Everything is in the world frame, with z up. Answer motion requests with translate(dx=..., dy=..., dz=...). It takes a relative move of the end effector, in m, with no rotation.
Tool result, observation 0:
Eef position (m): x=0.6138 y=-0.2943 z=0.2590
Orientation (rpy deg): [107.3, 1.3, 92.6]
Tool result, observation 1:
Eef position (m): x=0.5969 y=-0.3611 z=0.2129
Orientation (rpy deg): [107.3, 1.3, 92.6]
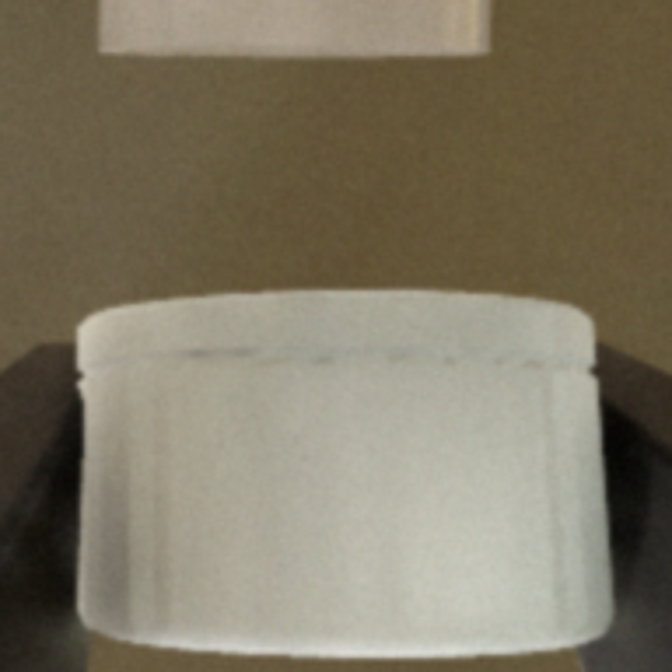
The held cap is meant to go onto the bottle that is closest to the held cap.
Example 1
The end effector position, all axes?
x=0.5969 y=-0.3611 z=0.2129
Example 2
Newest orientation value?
[107.3, 1.3, 92.6]
